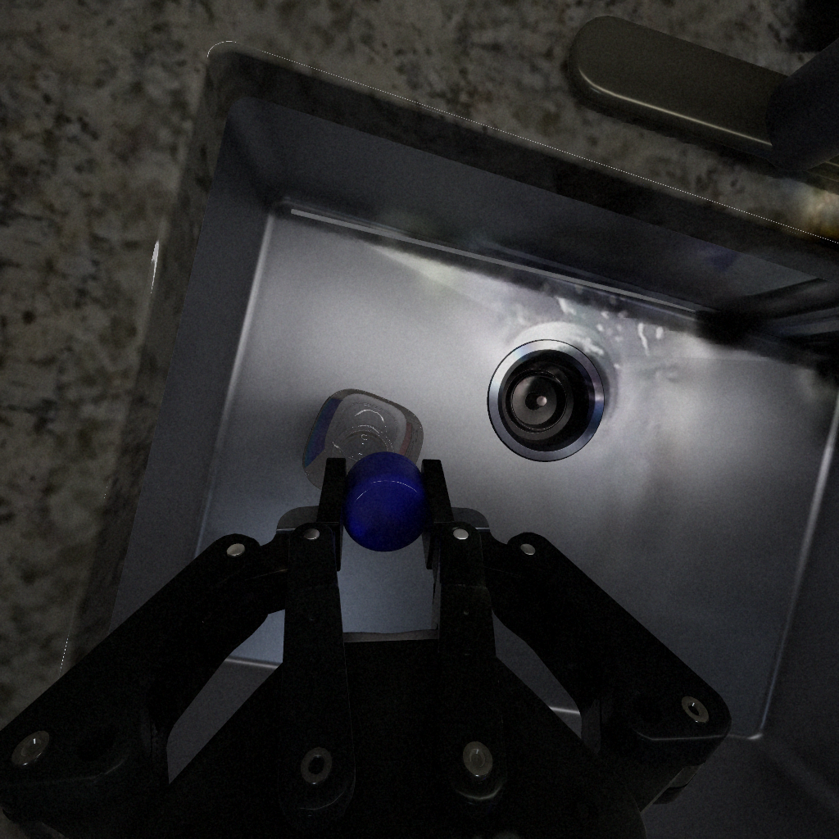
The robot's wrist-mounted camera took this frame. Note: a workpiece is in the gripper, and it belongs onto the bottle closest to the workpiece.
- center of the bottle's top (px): [362, 461]
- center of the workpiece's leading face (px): [384, 488]
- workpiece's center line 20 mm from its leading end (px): [386, 514]
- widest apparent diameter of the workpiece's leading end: 80 px
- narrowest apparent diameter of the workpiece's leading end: 71 px
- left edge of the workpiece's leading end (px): [344, 489]
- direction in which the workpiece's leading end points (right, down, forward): [-0.11, -0.30, 0.95]
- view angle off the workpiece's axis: 26.9°
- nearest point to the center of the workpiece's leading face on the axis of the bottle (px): [360, 472]
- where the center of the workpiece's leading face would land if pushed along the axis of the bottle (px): [382, 474]
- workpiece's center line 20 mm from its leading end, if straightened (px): [386, 500]

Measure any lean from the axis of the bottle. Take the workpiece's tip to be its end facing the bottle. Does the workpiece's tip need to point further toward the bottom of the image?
Yes

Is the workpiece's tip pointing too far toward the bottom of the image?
No

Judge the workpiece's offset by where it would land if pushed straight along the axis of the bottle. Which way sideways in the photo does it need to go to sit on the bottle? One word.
left

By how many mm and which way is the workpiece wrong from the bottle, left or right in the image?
9.1 mm right

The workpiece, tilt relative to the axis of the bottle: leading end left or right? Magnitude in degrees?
0.0°

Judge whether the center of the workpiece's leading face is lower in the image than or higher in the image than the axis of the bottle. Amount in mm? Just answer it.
lower, 6.5 mm

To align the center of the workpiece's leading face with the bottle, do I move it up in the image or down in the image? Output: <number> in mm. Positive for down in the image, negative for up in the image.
-6.5
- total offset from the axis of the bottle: 11.2 mm
